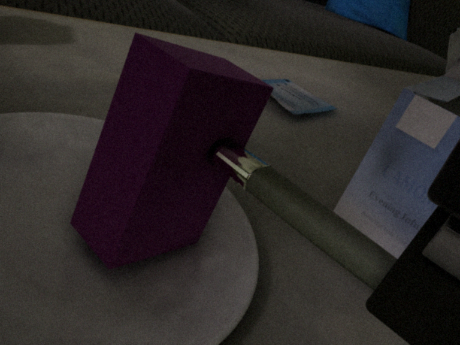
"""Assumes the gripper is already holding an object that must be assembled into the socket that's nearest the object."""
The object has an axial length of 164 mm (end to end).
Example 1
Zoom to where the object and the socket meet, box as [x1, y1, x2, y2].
[180, 80, 380, 280]
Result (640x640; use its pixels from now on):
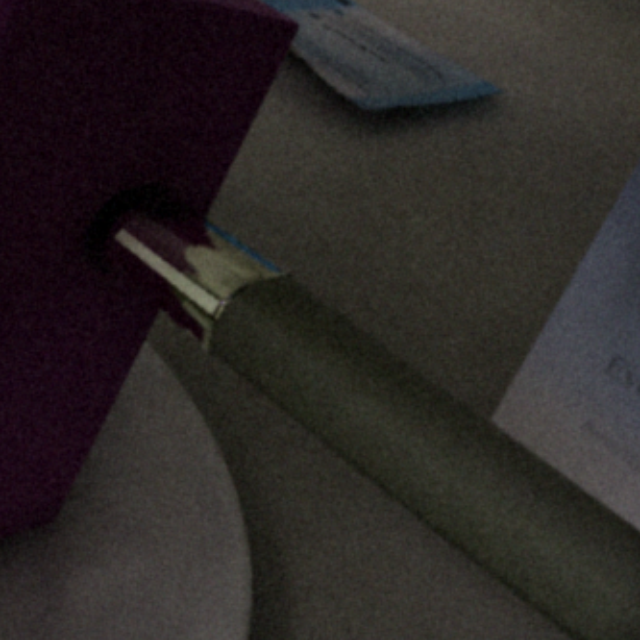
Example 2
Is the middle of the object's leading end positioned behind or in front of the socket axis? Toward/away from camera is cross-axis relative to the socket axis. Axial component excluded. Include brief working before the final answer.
Leading end at (147, 230), socket at (134, 229)
Gap along the axis ≈ 2.4 mm
Pushed straight in, it lands at (132, 219)
Its miss has a component of 7.3 px toward the viewer
Scale that way ≈ 4.55 px/mm
Offset = 7.3 / 4.55 = 1.6 mm
Final answer: in front
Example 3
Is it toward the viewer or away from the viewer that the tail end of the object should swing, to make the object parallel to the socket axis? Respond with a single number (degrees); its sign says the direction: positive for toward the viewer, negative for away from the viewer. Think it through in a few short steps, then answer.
Leading end at (147, 230)
50 mm back along its center line: (510, 519)
If it were straight, that would be at (517, 509)
The difference has a component of 0.8 px away from the viewer
At about 1.99 px/mm, that's 0.8 / 1.99 = 0.4 mm
Its tail end leans asin(0.4 / 50) = 0° that way
Final answer: 0
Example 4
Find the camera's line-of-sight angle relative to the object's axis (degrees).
60°
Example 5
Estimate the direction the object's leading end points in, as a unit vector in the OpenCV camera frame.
[-0.68, -0.56, 0.46]
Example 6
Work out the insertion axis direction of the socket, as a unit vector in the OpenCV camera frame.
[-0.70, -0.54, 0.47]
